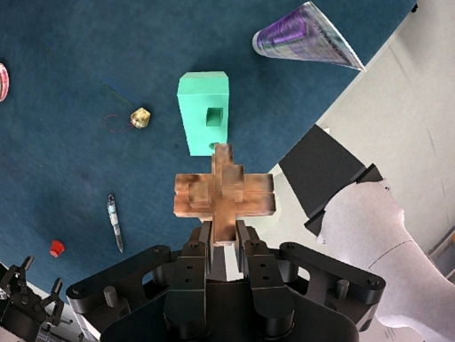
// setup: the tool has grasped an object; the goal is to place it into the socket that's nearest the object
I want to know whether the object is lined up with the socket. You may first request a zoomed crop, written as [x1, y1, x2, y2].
[100, 50, 360, 310]
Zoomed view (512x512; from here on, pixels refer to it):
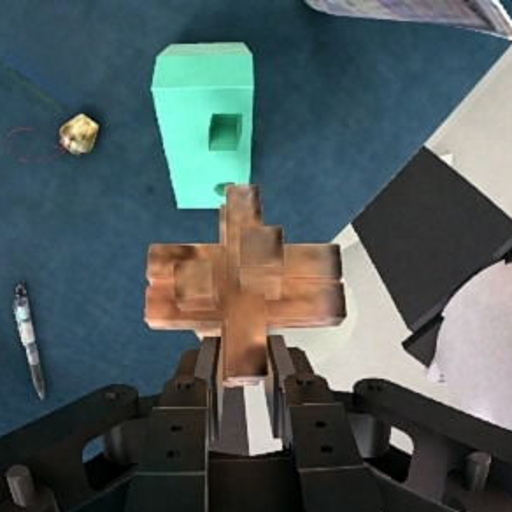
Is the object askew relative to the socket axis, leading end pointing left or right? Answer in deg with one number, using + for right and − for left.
-0.2
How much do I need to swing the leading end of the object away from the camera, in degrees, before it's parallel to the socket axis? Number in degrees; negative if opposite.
-0.5
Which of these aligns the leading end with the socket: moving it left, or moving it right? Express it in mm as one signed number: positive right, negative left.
-6.6
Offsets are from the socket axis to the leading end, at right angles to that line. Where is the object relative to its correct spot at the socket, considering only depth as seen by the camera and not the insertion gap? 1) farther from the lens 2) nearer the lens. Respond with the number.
2
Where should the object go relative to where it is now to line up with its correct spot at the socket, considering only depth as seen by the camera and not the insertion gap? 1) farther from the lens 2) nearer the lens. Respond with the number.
1
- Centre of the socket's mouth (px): (224, 133)
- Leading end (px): (239, 202)
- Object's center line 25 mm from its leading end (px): (240, 257)
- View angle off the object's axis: 59.0°
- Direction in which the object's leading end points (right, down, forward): [-0.02, -0.90, 0.44]
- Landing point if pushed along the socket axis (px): (238, 120)
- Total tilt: 0.5°
